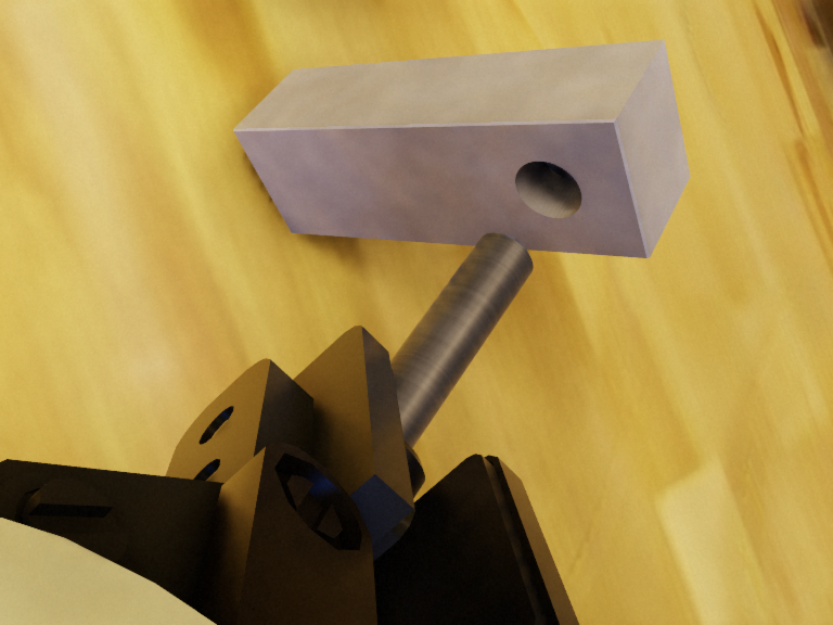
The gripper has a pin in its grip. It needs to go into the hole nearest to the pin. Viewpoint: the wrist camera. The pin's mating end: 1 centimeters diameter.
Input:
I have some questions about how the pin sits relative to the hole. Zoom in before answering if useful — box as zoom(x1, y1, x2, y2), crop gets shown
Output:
zoom(290, 90, 720, 520)
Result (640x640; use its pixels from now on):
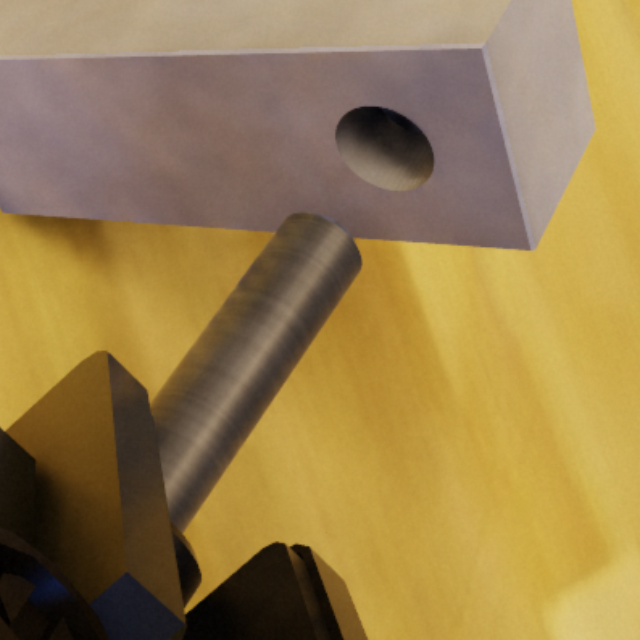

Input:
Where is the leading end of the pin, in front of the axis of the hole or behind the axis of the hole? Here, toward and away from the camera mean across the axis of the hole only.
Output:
In front

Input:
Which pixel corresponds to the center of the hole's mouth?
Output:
[384, 149]

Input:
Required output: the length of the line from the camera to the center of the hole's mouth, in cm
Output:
15.7 cm

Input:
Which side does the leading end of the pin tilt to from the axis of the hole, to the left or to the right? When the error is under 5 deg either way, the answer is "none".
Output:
none

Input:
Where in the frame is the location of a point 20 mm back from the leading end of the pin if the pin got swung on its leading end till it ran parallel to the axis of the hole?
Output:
[245, 368]

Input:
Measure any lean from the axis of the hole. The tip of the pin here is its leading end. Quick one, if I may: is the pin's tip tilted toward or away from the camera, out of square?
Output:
Toward

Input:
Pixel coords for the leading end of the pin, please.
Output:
[327, 237]

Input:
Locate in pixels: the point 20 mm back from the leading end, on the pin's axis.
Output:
[234, 370]

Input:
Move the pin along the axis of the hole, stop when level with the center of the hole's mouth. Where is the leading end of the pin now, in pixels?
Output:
[395, 130]

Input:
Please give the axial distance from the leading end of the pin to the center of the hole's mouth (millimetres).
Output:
19.0 mm

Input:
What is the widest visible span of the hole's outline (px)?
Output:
107 px

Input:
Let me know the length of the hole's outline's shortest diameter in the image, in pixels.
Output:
75 px

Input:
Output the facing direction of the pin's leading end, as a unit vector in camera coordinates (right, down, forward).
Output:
[0.53, -0.71, 0.46]
